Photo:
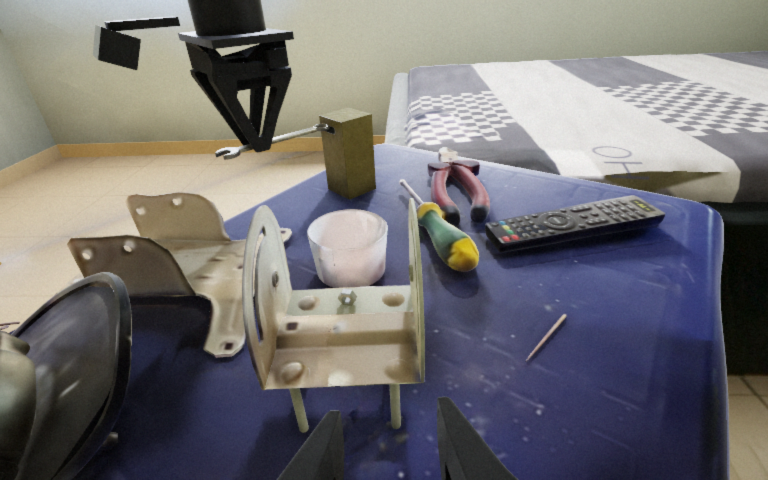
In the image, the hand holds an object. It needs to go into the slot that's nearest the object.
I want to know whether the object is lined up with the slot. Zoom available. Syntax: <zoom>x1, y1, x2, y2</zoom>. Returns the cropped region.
<zoom>270, 80, 370, 180</zoom>
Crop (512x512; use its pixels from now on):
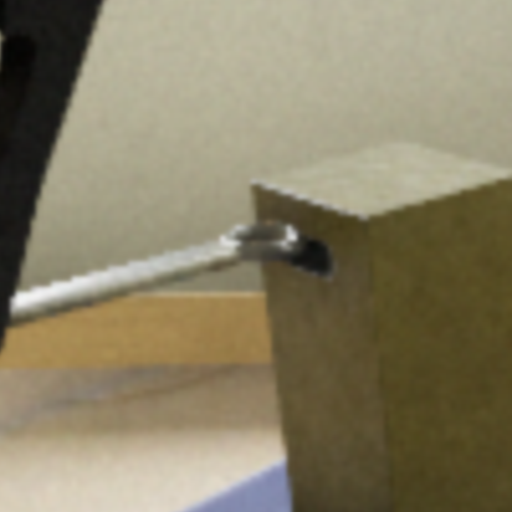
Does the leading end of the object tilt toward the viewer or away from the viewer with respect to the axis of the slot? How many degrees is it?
Toward, 1 degree
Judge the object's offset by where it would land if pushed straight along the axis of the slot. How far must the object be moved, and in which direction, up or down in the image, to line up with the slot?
4.0 mm down
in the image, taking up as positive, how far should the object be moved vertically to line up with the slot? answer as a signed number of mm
-4.0 mm
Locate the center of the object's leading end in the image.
[298, 232]
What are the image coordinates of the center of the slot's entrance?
[301, 252]
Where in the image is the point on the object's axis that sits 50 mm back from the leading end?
[89, 290]
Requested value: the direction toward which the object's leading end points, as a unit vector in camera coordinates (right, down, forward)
[0.76, -0.37, 0.53]
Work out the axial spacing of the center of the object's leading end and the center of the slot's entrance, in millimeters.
0.6 mm
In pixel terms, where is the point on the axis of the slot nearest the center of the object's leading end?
[299, 253]
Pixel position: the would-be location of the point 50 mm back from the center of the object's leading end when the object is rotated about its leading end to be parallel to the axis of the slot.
[91, 290]
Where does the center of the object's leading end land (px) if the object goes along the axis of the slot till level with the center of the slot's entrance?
[300, 232]
